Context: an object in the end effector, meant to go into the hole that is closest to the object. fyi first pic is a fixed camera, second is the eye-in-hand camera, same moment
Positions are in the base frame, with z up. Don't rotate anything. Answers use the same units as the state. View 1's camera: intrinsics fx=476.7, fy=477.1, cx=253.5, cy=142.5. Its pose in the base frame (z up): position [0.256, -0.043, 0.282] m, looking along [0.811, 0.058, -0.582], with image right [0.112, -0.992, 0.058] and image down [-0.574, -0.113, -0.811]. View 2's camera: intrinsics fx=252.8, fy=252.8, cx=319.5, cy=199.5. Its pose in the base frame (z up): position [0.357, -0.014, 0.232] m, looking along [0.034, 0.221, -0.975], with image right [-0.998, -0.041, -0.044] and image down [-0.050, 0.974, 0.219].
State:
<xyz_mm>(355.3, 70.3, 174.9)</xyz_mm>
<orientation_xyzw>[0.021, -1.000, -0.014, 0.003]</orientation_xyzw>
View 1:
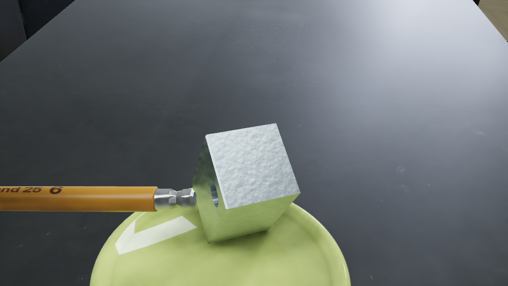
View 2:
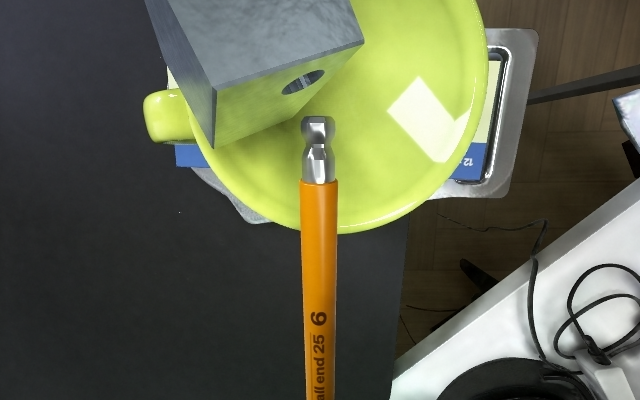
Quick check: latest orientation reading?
[0.021, -1.000, -0.014, 0.003]
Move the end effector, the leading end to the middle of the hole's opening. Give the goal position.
(358.1, 65.0, 175.4)
